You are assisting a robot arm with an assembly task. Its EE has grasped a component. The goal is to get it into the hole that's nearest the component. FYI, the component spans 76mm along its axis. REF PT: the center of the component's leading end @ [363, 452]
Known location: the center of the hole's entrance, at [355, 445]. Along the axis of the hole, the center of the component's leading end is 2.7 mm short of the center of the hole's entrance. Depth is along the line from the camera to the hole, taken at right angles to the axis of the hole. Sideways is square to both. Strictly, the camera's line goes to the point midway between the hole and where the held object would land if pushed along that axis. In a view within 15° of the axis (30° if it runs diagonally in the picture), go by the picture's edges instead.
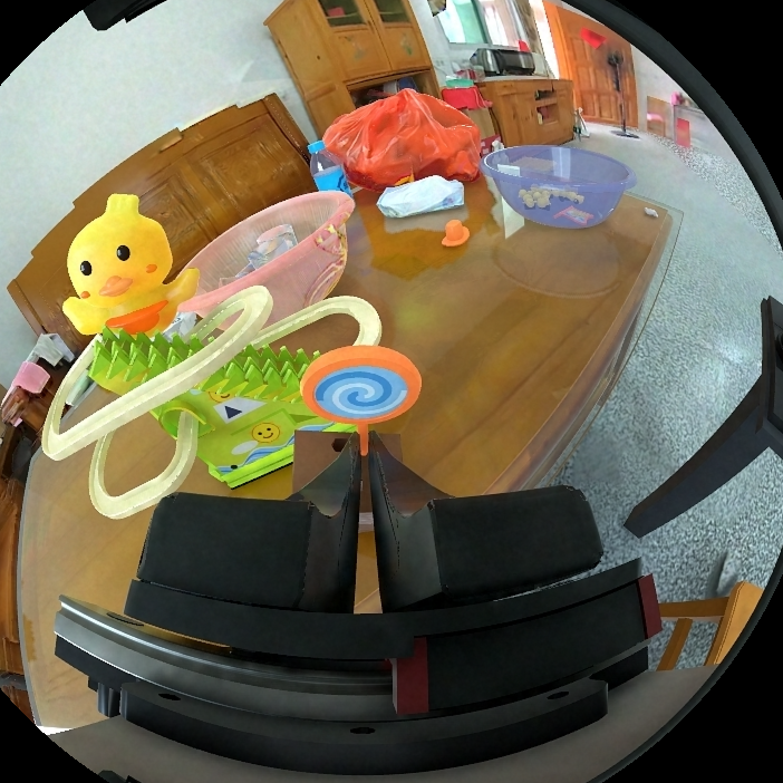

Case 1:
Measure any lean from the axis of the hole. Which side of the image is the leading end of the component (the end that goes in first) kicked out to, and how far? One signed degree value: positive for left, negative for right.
-12°
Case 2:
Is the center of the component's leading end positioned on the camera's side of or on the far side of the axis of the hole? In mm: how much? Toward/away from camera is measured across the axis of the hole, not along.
2 mm to the camera's side
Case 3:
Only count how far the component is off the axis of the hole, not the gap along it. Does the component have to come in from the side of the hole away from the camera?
No
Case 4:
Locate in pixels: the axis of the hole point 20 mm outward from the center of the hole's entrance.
[362, 430]
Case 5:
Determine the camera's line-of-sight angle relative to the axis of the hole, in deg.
23
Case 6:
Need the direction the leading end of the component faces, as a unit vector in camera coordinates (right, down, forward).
[0.04, 0.58, 0.81]
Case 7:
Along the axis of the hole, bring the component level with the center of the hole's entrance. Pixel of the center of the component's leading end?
[362, 454]
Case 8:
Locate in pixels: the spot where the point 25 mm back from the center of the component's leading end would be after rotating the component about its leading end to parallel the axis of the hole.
[374, 432]
